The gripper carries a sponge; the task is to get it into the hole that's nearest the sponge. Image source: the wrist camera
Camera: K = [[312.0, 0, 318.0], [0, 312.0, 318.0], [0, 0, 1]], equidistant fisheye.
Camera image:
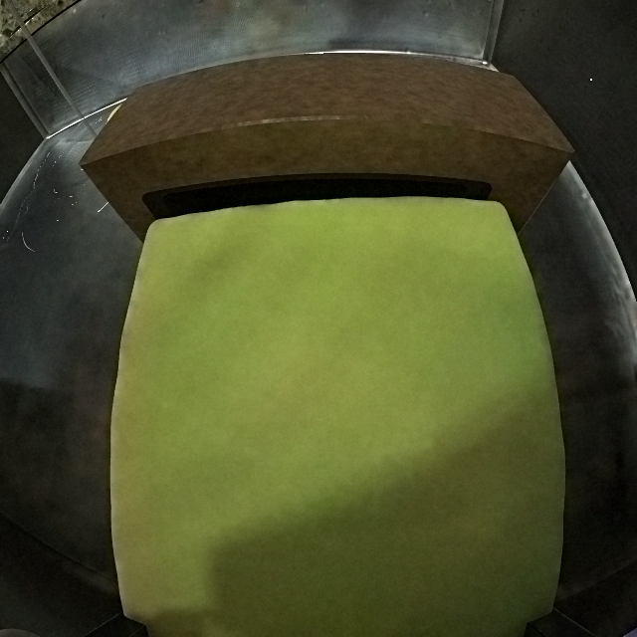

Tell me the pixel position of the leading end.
(326, 228)
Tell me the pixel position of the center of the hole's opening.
(313, 213)
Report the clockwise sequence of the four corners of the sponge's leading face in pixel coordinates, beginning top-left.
(149, 216), (503, 196), (470, 253), (189, 267)
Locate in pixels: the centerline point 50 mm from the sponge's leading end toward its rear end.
(334, 505)
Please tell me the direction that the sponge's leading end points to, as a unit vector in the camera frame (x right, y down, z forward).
[-0.02, -0.93, 0.37]
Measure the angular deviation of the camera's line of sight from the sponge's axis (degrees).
52°
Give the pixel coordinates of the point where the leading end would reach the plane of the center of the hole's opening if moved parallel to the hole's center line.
(326, 194)
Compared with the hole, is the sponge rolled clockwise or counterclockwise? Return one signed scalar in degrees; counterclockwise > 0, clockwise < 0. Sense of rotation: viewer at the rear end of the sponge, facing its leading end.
1
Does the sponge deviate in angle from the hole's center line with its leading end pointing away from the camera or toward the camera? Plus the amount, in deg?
0°
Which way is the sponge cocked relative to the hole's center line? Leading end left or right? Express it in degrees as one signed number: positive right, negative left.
-2
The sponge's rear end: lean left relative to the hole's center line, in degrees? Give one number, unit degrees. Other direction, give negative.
-2
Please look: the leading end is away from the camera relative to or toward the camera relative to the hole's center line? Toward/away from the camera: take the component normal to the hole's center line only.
toward
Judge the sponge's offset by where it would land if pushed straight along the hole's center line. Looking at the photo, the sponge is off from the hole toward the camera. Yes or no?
Yes
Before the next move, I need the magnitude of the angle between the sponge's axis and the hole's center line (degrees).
2°
